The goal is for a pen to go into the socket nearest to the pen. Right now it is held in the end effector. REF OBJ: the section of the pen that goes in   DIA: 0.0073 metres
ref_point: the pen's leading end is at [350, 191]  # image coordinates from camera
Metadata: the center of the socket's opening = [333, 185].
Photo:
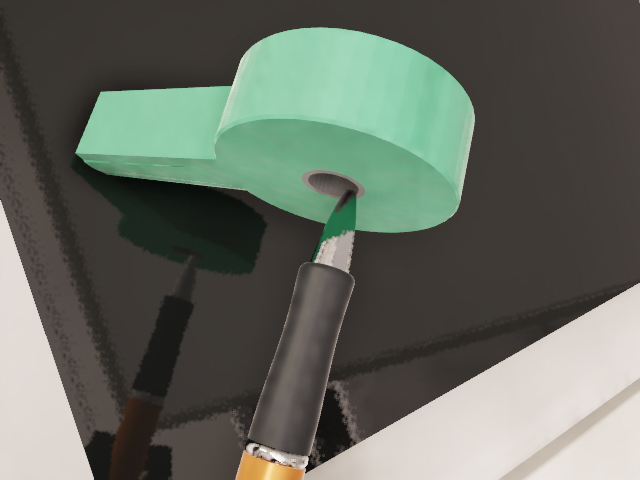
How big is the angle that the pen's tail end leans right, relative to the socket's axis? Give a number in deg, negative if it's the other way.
-2

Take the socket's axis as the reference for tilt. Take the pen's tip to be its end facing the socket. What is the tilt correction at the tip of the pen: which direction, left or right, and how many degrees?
Left, 2°

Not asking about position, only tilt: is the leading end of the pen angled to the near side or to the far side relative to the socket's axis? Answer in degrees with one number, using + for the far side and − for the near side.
-2

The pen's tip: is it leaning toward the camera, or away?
toward
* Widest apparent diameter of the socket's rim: 52 px
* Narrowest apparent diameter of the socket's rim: 20 px
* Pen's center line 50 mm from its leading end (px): [283, 429]
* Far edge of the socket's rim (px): [331, 194]
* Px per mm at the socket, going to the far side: 1.8
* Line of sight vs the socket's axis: 67°
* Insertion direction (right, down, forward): [0.24, -0.93, 0.29]
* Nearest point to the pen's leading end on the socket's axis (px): [332, 186]
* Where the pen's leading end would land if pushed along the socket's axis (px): [351, 190]
